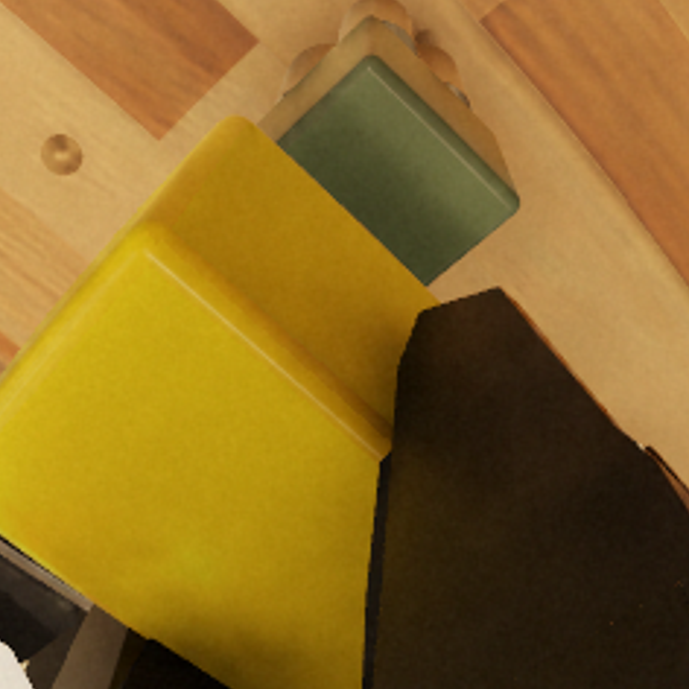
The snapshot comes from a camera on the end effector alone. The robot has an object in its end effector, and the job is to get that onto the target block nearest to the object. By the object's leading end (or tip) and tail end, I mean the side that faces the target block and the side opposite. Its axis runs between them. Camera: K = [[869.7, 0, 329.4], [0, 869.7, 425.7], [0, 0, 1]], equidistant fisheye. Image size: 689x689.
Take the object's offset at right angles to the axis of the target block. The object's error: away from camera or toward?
Away from the camera.

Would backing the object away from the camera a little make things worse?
Yes

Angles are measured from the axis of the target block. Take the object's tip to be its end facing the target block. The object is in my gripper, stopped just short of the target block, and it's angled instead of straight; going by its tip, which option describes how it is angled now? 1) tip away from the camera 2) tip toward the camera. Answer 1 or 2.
1

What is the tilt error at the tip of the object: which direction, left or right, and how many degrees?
Right, 3°

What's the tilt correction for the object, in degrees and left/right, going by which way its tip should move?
3° left

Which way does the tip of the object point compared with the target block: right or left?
Right
